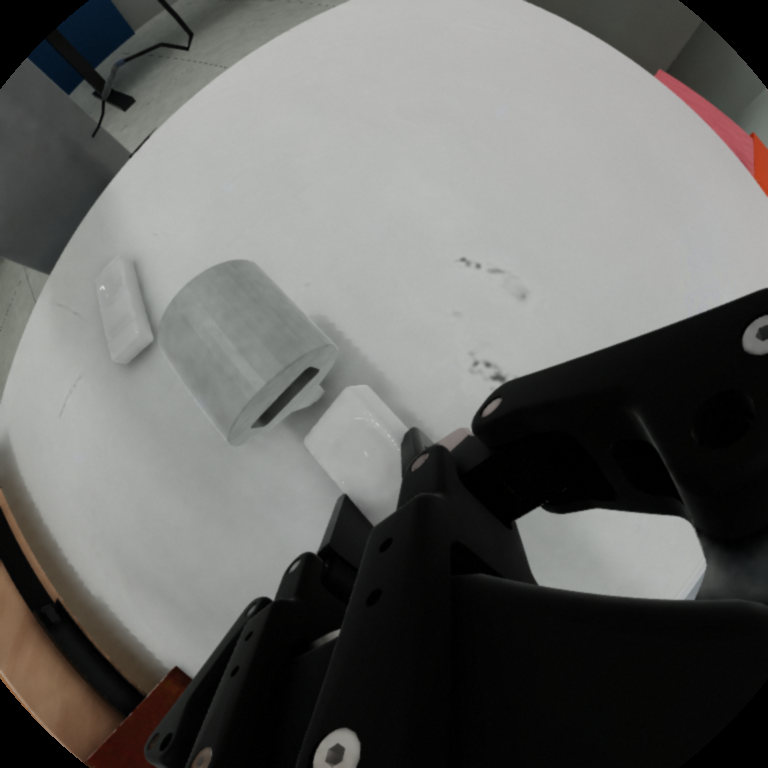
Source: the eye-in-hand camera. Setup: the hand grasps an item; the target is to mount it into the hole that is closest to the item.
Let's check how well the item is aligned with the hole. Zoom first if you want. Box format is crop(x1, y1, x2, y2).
crop(210, 270, 460, 520)
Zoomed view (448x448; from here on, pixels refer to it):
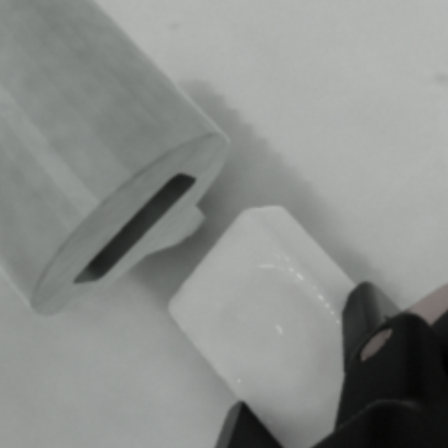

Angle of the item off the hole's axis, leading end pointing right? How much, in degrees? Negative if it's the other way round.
3

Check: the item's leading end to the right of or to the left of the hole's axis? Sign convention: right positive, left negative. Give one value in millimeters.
9.4

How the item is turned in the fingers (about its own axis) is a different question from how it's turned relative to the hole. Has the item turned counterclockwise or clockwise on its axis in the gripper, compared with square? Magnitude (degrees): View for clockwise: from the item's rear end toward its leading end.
Counterclockwise, 12 degrees

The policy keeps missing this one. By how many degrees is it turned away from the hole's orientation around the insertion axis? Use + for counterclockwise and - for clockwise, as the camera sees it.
19°

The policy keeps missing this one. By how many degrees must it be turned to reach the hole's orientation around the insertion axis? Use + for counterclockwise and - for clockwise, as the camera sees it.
-19°

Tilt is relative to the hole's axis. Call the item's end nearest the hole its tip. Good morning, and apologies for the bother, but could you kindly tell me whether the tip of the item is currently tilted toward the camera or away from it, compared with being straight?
Away

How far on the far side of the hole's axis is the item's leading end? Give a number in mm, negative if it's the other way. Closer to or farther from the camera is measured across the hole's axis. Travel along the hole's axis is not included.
4.6
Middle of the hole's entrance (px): (135, 230)
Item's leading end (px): (219, 253)
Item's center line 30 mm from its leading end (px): (316, 365)
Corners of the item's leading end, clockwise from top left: (242, 202), (279, 201), (201, 295), (160, 305)
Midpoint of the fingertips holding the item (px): (330, 378)
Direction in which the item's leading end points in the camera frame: [-0.66, -0.70, 0.29]
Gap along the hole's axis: 14.4 mm
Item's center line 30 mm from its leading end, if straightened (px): (322, 359)
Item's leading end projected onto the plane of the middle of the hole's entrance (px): (172, 202)
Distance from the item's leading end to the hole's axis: 10.5 mm
